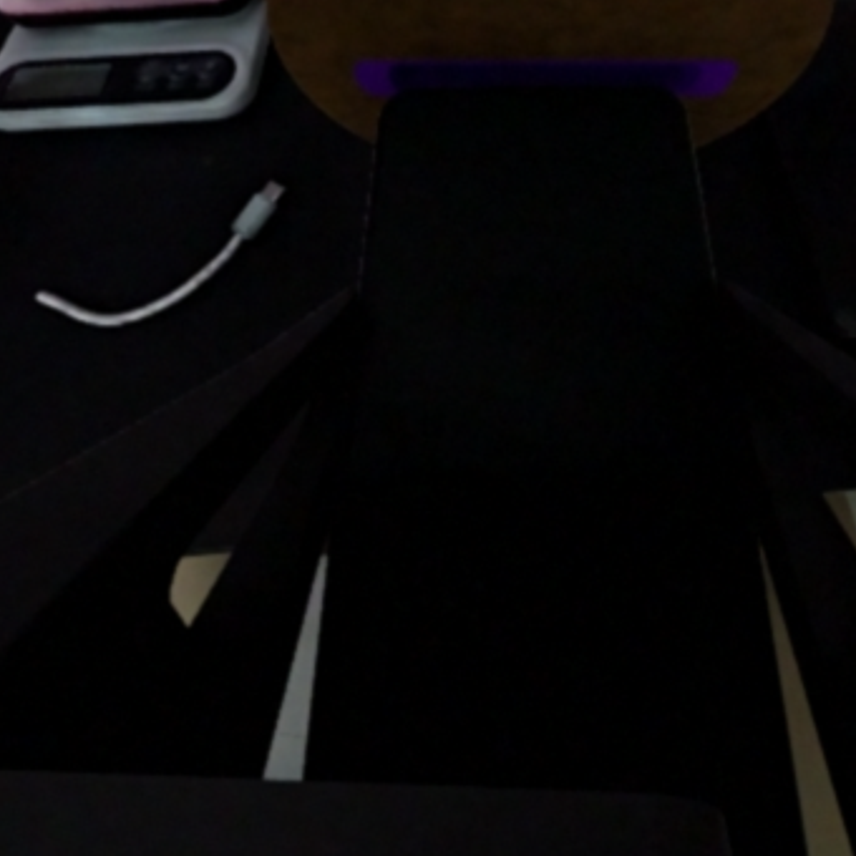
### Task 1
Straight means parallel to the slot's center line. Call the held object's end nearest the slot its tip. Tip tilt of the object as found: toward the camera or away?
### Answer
As found, the tip is tilted 5° toward the camera.
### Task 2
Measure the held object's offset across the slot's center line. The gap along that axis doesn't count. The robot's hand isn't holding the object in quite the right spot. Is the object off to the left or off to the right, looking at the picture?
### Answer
It's off to the left.
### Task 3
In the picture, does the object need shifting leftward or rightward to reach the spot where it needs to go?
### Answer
It needs shifting rightward.
